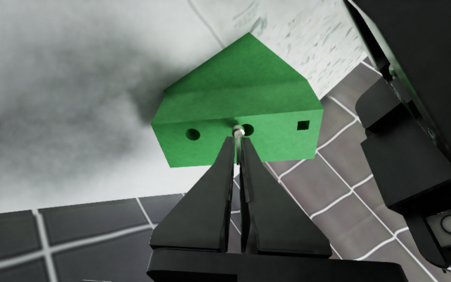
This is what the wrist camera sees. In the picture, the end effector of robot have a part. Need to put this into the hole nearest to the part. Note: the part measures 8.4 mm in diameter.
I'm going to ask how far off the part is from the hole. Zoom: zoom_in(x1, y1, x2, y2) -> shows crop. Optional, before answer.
zoom_in(180, 80, 280, 180)
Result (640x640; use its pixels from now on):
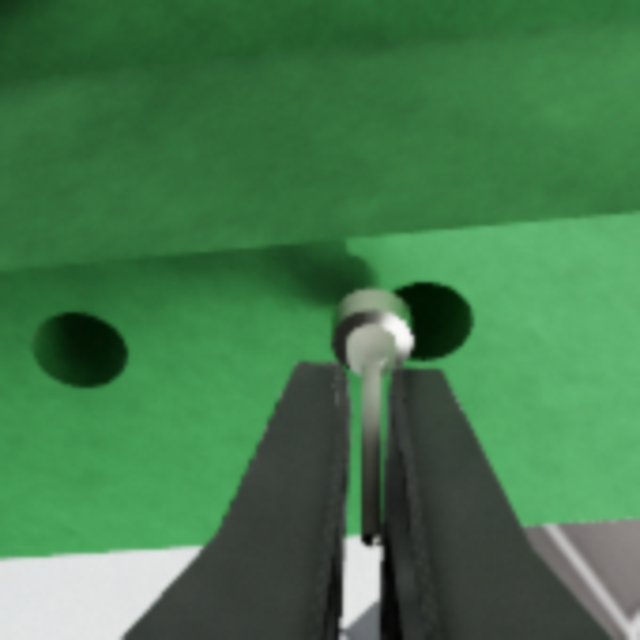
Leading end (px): [371, 321]
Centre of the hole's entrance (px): [423, 322]
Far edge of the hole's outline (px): [424, 360]
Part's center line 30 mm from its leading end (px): [371, 513]
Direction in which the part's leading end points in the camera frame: [0.05, -0.61, 0.79]
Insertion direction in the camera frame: [0.04, -0.65, 0.76]
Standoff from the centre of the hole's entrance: 0.54 cm
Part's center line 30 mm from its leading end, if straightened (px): [374, 524]
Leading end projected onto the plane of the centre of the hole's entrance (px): [371, 291]
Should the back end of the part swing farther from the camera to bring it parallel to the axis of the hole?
Yes
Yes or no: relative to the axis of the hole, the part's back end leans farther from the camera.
No
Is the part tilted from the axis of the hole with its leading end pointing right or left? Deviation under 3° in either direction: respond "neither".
neither
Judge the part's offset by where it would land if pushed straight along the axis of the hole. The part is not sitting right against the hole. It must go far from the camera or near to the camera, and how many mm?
Far from the camera, by 4.6 mm.
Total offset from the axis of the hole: 0.72 cm
